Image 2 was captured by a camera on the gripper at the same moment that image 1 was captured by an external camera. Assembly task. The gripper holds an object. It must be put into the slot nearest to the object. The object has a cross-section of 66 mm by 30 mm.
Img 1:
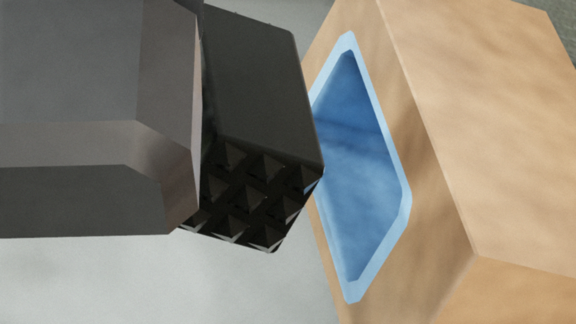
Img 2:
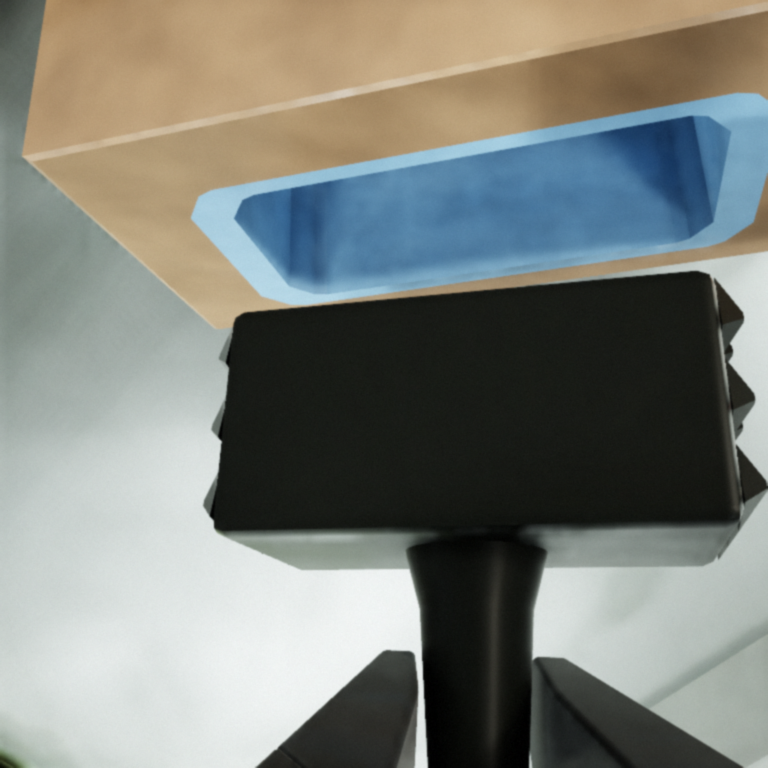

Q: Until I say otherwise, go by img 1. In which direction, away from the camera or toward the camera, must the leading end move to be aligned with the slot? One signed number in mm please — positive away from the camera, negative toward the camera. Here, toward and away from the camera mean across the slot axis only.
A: -1.1

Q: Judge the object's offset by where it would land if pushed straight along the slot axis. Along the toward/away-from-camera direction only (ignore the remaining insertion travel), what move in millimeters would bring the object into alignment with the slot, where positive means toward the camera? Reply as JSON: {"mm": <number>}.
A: {"mm": 1.1}

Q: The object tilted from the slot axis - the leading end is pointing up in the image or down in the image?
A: down

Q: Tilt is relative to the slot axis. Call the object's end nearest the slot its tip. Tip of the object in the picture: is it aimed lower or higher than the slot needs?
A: lower

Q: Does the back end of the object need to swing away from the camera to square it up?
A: No

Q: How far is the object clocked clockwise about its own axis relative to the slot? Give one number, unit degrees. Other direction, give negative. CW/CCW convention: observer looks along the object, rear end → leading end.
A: 0
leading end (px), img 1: [286, 140]
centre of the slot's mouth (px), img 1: [349, 162]
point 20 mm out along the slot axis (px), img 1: [281, 144]
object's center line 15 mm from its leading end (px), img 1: [233, 124]
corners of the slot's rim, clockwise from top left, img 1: [348, 40], [406, 201], [349, 293], [299, 127]
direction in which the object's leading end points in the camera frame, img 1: [0.89, 0.27, 0.37]
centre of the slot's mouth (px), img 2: [477, 220]
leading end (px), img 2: [473, 335]
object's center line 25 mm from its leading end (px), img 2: [475, 513]
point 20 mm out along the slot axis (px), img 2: [487, 345]
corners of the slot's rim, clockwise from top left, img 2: [219, 201], [736, 107], [710, 237], [299, 298]
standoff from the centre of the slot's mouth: 18.5 mm
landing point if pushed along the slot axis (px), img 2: [465, 220]
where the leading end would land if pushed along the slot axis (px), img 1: [348, 156]
